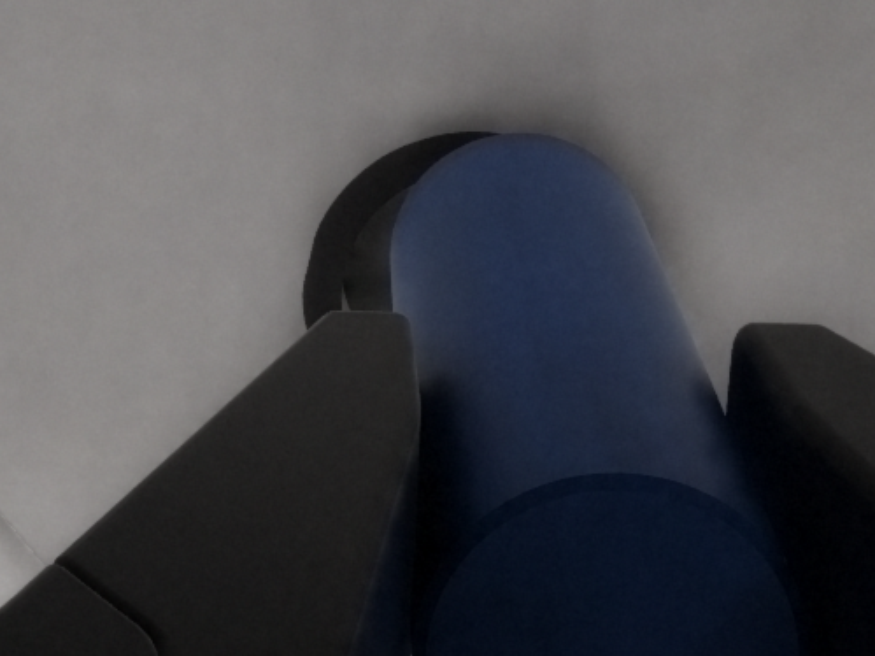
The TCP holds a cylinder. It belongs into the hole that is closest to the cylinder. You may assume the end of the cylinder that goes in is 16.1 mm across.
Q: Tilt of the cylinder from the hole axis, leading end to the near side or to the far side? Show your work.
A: Leading end at [517, 253]
30 mm back along its center line: [568, 451]
If it were straight, that would be at [565, 404]
The difference has a component of 47.1 px to the far side
At about 19.58 px/mm, that's 47.1 / 19.58 = 2.4 mm
Its back end leans asin(2.4 / 30) = 5° that way, so its leading end points to the near side
So: near side
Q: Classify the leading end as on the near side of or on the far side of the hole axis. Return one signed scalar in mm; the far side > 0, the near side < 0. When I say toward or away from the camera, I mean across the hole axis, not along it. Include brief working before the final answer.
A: Leading end at [517, 253], hole at [470, 297]
Gap along the axis ≈ 3.9 mm
Pushed straight in, it lands at [513, 238]
Its miss has a component of 47.4 px to the near side
Scale that way ≈ 15.09 px/mm
Offset = 47.4 / 15.09 = 3.1 mm
So: -3.1
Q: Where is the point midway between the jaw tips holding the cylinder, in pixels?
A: [545, 421]
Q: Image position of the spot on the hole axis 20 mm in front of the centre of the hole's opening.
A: [490, 393]
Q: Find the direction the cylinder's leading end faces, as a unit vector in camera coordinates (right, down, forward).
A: [0.01, -0.22, 0.98]
